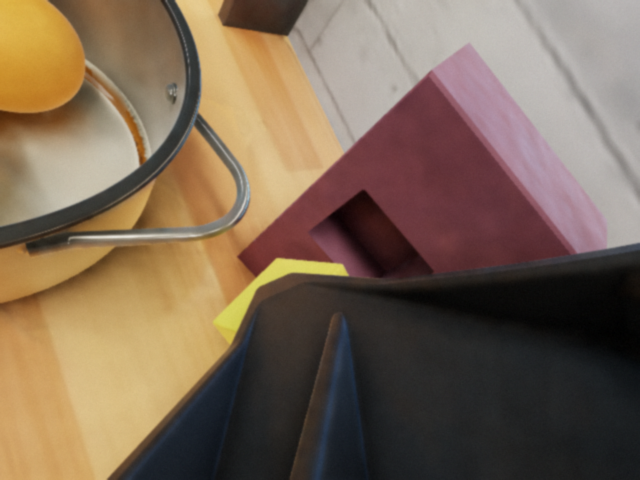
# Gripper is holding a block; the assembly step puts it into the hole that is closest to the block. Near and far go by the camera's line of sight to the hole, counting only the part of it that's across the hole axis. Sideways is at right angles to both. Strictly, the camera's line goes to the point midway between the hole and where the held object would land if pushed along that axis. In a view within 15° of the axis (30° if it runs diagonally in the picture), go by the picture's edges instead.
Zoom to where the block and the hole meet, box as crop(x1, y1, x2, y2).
crop(220, 100, 520, 400)
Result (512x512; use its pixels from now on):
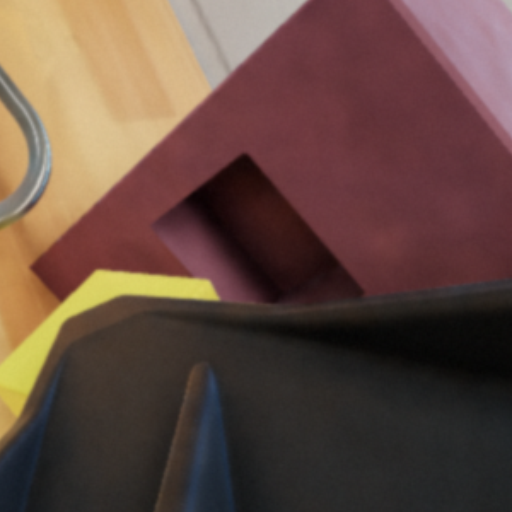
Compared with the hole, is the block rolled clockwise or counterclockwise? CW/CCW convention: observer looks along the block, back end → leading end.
Clockwise
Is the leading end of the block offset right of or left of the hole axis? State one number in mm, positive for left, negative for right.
0.3
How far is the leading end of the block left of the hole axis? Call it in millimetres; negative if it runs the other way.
0.3
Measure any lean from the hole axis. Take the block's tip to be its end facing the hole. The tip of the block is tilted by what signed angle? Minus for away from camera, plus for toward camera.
+7°
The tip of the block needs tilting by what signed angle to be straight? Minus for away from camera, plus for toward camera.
-7°
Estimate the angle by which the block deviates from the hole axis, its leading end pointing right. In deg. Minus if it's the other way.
1
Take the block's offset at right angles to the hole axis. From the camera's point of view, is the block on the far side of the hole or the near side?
The far side
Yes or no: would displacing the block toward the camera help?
Yes
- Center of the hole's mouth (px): [247, 256]
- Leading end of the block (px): [183, 334]
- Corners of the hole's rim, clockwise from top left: [148, 225], [245, 151], [367, 294], [249, 339]
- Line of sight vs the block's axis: 63 degrees
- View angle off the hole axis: 47 degrees
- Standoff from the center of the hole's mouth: 17.8 mm
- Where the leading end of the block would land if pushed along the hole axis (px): [229, 276]
